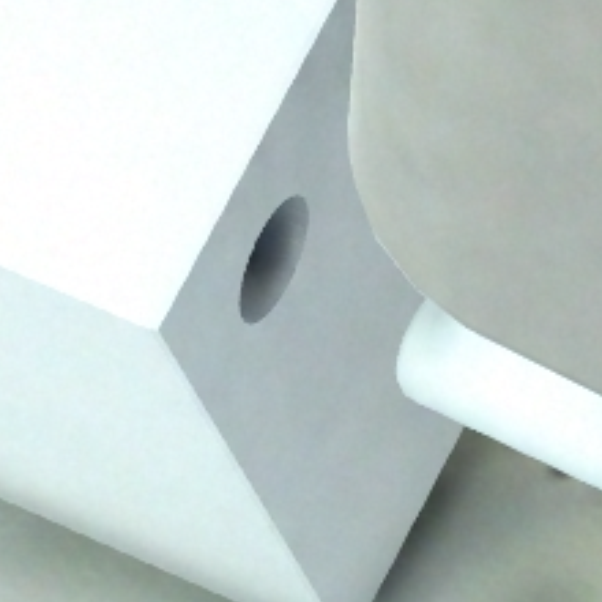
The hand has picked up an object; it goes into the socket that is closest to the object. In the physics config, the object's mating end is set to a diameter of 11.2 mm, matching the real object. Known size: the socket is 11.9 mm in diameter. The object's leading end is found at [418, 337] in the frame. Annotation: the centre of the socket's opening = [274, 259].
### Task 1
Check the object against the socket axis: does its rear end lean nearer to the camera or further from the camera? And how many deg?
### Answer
1° nearer

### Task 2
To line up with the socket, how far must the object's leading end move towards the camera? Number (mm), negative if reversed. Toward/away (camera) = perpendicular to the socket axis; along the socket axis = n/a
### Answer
-4.7

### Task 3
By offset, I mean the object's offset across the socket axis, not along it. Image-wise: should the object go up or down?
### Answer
Up

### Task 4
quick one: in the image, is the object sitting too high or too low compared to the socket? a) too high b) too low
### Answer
b

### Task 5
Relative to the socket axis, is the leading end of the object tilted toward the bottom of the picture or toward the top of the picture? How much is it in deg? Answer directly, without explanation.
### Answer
1° up

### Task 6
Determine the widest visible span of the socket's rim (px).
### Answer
138

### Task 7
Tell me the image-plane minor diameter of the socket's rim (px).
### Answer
48

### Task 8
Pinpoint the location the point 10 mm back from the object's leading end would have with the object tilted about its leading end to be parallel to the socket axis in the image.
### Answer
[522, 381]

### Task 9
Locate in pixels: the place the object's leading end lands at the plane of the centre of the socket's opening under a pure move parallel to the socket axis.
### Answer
[250, 266]
